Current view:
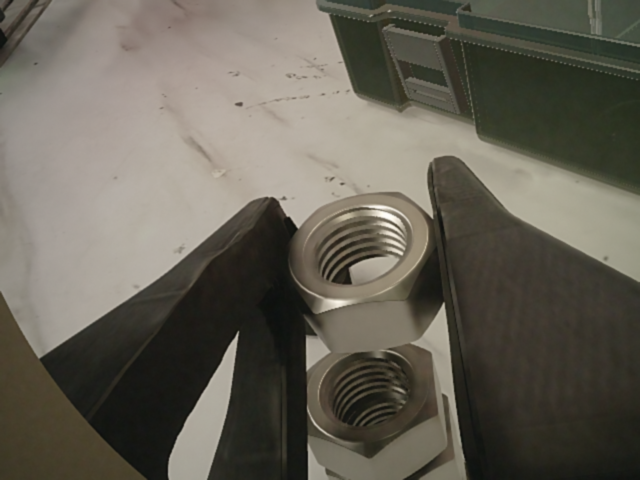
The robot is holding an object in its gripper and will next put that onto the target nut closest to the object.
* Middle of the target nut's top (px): (365, 385)
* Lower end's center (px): (375, 294)
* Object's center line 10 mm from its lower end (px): (360, 252)
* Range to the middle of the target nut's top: 13.0 cm
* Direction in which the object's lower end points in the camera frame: [0.28, 0.69, 0.67]
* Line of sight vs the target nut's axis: 41 degrees
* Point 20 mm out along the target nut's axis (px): (335, 305)
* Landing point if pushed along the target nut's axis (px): (396, 358)
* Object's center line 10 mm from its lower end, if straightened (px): (360, 249)
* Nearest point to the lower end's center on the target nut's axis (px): (341, 322)

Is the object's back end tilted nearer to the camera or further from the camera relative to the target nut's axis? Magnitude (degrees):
Nearer, 4 degrees

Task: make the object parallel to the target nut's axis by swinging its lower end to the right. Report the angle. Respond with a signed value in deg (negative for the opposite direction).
-1

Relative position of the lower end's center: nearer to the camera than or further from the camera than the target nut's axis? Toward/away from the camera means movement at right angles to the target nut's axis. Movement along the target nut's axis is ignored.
Further
